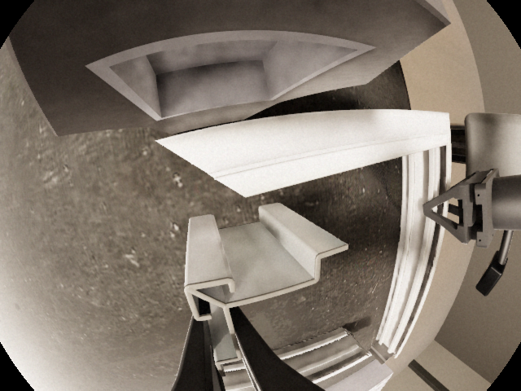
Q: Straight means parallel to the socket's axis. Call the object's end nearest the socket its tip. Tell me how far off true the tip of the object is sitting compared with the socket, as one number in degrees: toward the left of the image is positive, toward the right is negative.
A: -5°
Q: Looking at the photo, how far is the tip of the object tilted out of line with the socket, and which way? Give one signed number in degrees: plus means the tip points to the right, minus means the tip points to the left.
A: 5°
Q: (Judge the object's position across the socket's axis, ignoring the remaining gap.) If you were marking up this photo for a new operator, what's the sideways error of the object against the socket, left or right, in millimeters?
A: Left, 2 mm
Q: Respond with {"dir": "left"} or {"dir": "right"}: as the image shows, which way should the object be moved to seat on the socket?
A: {"dir": "right"}
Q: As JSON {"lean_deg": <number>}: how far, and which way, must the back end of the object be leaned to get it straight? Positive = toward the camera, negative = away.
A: {"lean_deg": -2}
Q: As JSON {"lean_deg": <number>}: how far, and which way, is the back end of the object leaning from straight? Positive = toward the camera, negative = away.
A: {"lean_deg": 2}
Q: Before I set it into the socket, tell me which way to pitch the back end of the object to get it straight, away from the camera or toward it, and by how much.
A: Away from the camera by 2°
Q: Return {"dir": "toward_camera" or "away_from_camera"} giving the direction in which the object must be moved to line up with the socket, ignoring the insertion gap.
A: {"dir": "toward_camera"}
